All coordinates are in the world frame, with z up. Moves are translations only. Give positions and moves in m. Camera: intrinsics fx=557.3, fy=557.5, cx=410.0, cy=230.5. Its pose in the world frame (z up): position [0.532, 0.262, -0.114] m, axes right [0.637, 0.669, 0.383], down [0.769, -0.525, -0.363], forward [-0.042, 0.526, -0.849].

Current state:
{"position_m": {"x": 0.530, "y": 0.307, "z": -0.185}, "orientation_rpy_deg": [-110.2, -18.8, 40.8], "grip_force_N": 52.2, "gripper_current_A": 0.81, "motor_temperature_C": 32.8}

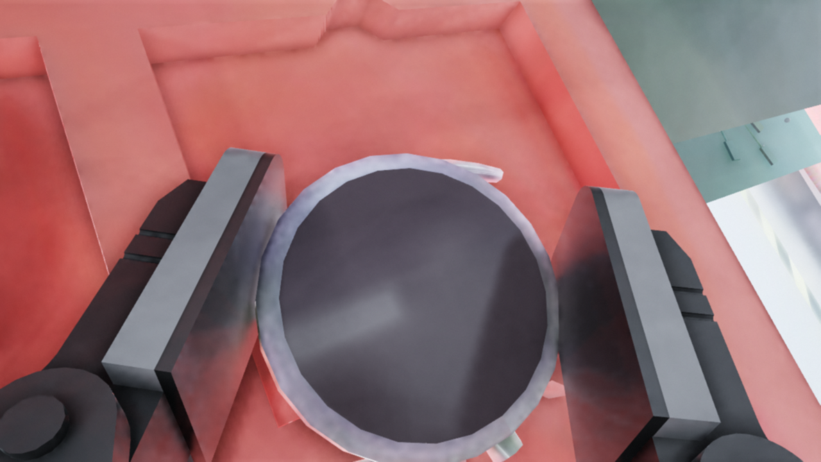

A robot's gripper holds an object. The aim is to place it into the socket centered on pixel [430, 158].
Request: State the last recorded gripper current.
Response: 0.81 A
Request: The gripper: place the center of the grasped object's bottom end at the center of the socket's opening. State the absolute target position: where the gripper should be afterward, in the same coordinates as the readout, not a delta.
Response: {"x": 0.511, "y": 0.337, "z": -0.193}
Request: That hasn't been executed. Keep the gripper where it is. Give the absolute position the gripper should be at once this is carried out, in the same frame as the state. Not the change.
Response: {"x": 0.530, "y": 0.307, "z": -0.185}
